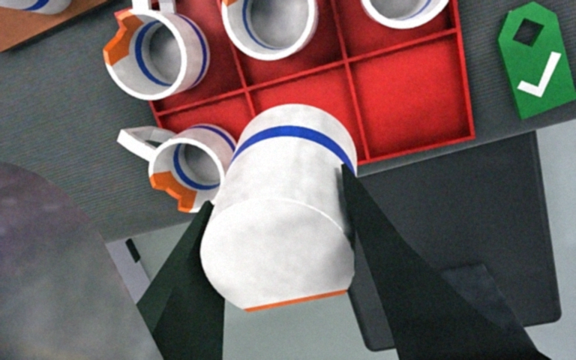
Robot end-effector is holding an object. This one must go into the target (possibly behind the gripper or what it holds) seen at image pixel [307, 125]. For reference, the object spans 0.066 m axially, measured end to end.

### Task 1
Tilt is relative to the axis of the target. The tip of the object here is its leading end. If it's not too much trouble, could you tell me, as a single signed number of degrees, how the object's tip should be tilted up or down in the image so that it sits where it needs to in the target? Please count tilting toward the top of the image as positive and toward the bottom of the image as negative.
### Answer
-8°

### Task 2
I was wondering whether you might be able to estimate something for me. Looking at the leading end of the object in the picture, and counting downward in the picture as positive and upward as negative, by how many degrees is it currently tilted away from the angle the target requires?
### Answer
-8°

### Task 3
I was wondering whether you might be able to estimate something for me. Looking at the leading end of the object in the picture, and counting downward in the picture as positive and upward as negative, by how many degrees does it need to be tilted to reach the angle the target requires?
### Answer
+8°

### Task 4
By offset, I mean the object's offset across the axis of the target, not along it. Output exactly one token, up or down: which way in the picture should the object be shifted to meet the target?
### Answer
down

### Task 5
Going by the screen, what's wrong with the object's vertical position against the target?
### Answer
It's high

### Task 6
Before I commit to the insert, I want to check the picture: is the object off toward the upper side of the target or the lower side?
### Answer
It's off toward the upper side in the picture.

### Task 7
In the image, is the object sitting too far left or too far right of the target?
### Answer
Right
